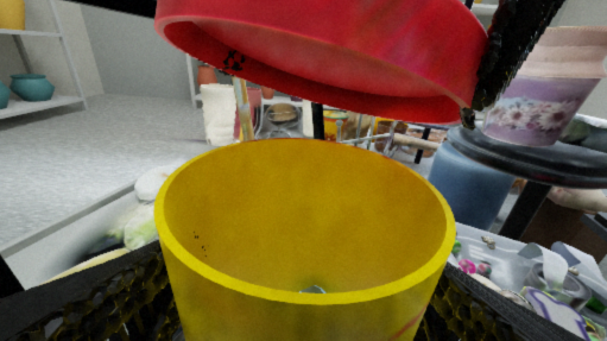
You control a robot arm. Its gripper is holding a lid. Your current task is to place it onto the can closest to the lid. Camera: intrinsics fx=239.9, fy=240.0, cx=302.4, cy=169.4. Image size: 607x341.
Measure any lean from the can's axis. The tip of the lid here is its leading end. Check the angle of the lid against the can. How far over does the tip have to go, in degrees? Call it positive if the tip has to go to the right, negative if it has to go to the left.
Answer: +10.6°
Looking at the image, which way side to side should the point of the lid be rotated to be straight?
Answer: Right
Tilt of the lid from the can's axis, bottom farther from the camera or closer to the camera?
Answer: closer
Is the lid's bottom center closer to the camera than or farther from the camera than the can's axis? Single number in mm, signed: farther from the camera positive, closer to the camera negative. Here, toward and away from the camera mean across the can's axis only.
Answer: 14
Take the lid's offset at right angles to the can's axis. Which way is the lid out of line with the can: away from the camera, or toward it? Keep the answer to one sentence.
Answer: It is out of line away from the camera.
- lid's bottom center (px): x=313, y=88
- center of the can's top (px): x=306, y=180
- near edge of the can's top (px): x=296, y=306
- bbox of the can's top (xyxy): [154, 137, 456, 304]
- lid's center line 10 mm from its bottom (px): x=322, y=55
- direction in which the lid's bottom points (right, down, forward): [-0.26, 0.95, 0.18]
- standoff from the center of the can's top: 26 mm
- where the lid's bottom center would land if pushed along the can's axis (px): x=307, y=161
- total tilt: 18.8 degrees
